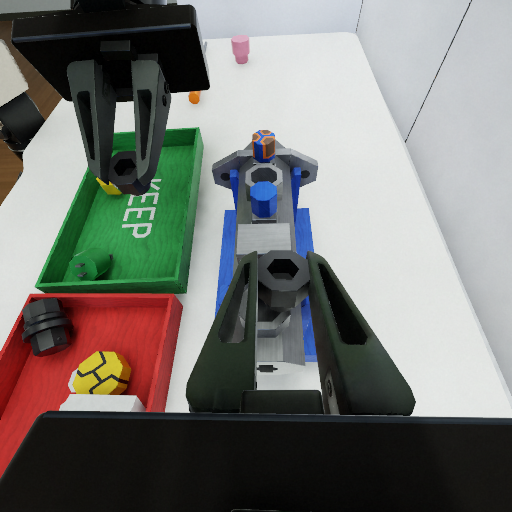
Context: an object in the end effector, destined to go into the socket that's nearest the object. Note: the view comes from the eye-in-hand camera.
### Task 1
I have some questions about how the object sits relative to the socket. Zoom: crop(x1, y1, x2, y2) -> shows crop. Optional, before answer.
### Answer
crop(210, 240, 340, 370)
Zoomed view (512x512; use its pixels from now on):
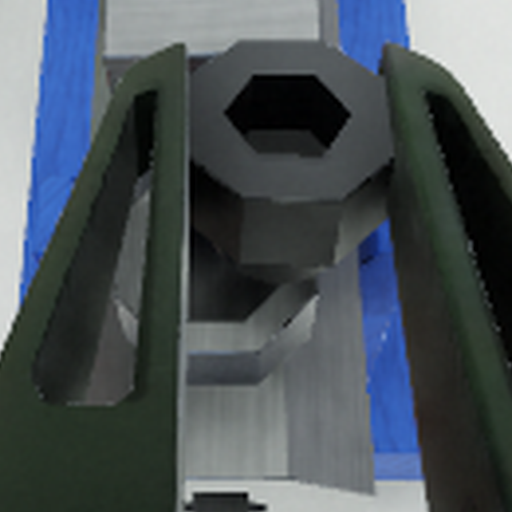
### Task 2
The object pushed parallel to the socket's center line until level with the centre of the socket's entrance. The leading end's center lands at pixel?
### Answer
(275, 243)
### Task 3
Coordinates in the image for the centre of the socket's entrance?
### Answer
(215, 253)
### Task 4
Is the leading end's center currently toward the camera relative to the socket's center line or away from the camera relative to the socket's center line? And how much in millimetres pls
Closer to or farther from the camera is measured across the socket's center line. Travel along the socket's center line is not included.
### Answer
away, 1.5 mm
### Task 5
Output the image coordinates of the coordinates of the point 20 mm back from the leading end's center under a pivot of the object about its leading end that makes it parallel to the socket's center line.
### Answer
(281, 157)
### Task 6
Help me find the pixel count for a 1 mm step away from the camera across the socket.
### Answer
7.3
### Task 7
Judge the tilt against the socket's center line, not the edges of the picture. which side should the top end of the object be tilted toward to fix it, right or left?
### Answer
left
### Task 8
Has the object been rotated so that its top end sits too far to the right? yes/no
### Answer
yes
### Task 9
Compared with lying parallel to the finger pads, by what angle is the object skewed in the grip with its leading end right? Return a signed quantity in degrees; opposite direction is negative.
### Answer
-1
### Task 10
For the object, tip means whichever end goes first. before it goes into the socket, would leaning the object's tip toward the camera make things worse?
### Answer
yes
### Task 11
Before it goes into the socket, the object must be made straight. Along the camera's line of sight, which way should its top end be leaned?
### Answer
Toward the camera
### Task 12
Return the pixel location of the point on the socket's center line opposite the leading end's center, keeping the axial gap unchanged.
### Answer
(214, 239)
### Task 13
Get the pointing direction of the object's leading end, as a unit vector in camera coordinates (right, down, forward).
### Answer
[0.00, 0.72, 0.69]
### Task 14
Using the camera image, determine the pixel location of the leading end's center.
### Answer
(276, 228)
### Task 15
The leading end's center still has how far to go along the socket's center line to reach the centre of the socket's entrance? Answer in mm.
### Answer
5.0 mm
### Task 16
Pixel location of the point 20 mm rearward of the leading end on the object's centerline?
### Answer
(286, 119)
